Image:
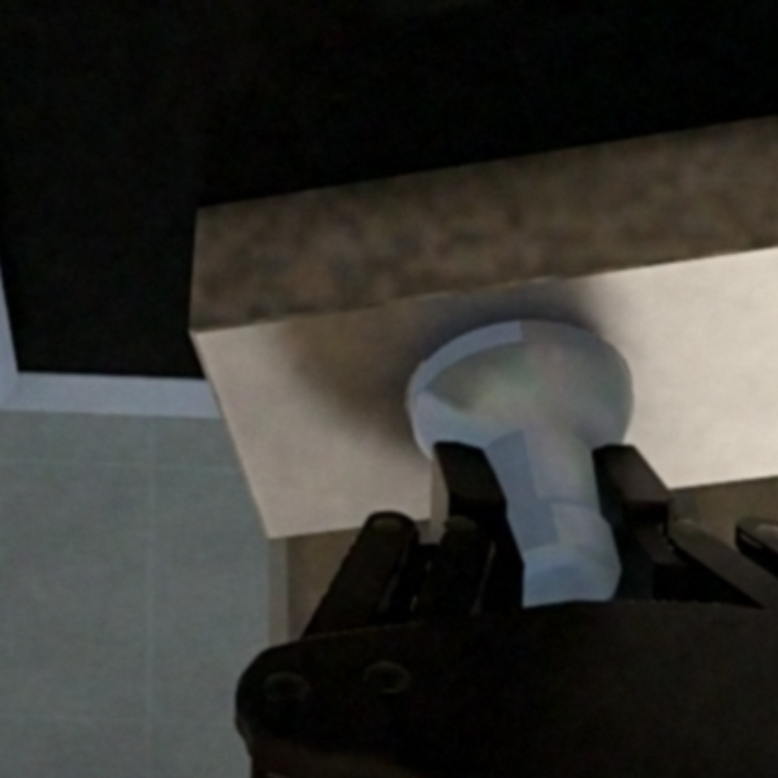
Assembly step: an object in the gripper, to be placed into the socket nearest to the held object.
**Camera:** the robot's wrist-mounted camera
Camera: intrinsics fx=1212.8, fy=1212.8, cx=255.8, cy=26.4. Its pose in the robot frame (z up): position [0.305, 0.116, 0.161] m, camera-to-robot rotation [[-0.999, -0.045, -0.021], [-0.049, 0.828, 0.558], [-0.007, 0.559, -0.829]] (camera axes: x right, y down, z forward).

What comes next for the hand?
Shift the object 3.8 mm away from the camera. Then guide it straight in.

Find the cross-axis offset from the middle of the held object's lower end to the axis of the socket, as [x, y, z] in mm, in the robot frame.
[-1.0, 3.7, 0.0]

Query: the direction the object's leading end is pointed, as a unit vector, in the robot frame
[0.00, 0.01, -1.00]

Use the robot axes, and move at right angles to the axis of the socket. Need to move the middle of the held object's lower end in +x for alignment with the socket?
No

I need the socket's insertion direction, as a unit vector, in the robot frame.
[0.00, 0.00, -1.00]
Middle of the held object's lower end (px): (518, 396)
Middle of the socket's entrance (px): (518, 397)
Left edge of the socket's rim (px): (406, 415)
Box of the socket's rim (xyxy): [404, 319, 632, 468]
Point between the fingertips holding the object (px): (530, 497)
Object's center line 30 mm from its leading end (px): (555, 567)
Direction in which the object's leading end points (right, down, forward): [0.01, -0.55, 0.83]
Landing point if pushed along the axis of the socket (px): (515, 383)
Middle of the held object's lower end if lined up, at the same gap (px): (520, 411)
